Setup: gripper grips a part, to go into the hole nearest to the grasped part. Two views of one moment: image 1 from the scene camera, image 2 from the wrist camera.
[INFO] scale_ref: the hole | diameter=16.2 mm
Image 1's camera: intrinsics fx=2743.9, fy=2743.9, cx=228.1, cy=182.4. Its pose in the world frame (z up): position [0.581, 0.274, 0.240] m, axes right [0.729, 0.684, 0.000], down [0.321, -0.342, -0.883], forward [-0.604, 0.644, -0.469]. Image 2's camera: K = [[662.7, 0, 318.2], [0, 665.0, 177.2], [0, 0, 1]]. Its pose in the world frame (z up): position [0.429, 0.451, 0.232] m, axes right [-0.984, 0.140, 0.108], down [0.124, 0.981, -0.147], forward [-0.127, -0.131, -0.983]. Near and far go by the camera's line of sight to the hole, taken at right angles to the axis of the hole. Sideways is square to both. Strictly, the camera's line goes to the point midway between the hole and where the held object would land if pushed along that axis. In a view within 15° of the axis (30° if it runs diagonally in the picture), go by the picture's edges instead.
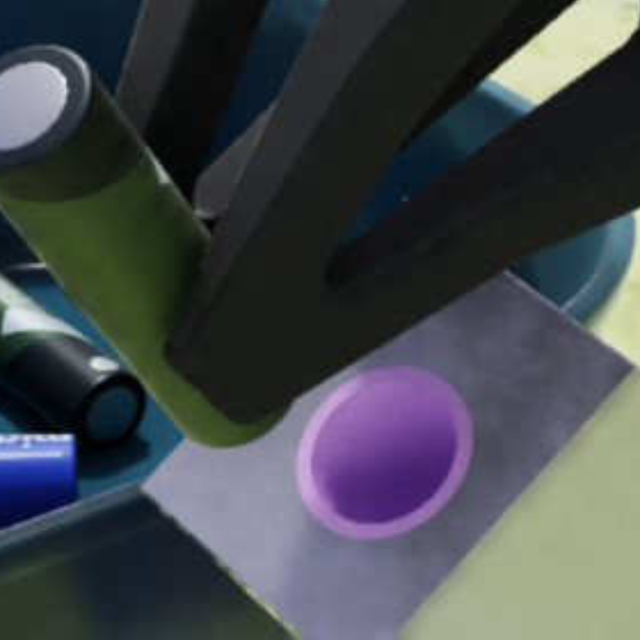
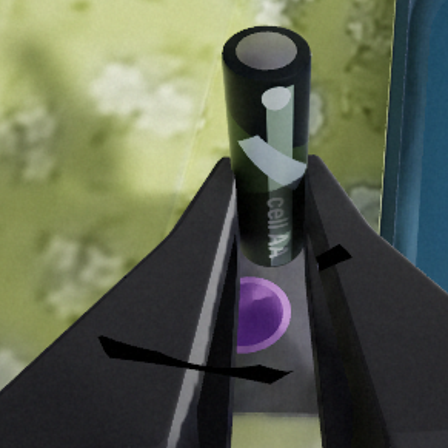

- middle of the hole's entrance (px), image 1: [383, 451]
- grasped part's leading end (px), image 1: [243, 398]
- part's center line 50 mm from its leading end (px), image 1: [20, 108]
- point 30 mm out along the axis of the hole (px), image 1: [266, 317]
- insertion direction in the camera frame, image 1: [0.41, 0.50, 0.76]
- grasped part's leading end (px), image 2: [271, 244]
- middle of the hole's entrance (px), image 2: [246, 313]
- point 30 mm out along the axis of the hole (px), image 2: [234, 222]
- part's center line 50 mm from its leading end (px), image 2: [266, 52]
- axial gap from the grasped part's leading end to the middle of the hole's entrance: 0.0160 m
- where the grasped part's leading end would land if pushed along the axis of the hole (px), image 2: [275, 290]
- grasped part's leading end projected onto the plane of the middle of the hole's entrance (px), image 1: [306, 465]
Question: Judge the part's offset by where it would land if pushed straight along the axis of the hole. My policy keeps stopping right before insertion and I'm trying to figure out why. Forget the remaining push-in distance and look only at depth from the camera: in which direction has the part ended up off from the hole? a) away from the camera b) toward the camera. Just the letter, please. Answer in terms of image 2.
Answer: a
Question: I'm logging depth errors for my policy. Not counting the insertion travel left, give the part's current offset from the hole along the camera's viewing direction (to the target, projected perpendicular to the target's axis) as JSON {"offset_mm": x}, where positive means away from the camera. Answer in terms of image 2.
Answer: {"offset_mm": 5.2}
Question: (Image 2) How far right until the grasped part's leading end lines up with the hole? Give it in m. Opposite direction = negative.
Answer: -0.0069
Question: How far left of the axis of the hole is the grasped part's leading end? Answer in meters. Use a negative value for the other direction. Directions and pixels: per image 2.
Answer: -0.0069
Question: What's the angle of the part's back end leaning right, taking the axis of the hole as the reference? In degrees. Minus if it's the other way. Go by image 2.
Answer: 1
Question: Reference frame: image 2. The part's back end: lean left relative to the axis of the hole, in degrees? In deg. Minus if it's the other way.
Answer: -1
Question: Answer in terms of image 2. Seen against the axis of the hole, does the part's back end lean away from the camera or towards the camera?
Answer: towards
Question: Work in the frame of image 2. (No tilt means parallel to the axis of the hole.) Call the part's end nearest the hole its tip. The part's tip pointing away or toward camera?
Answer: away
